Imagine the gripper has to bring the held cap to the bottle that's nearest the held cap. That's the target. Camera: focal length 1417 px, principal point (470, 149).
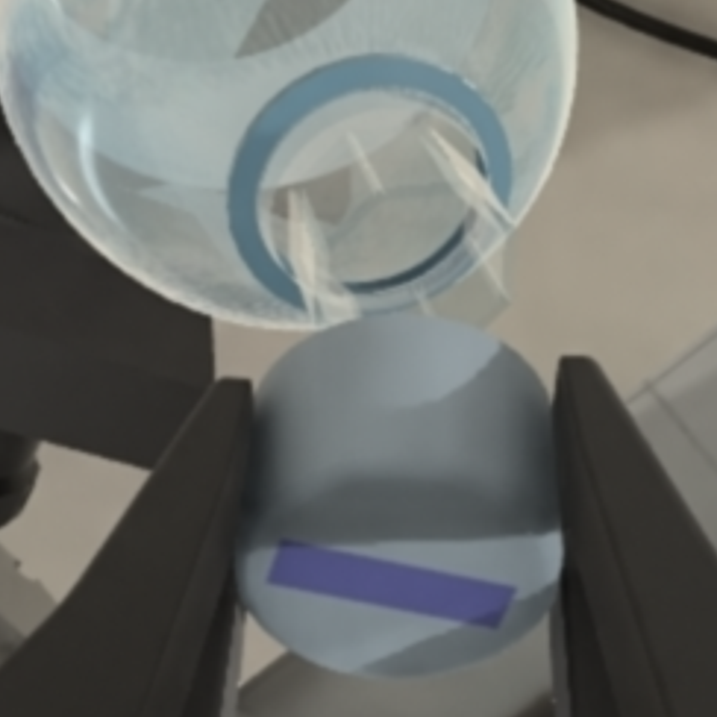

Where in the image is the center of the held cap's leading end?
(401, 432)

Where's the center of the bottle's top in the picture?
(416, 277)

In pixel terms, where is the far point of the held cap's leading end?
(451, 531)

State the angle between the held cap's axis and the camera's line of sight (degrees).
44

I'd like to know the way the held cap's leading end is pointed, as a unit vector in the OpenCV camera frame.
[-0.03, -0.55, 0.84]

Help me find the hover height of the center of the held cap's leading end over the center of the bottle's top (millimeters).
15.5

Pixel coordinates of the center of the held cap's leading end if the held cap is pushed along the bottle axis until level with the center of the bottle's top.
(364, 342)

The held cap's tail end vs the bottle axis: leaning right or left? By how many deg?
17° left

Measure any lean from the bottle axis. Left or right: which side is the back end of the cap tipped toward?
Left

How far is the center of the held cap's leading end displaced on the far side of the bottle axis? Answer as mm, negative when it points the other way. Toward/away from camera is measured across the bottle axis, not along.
+4.5

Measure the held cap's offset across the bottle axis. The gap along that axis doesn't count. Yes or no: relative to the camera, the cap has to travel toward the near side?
Yes
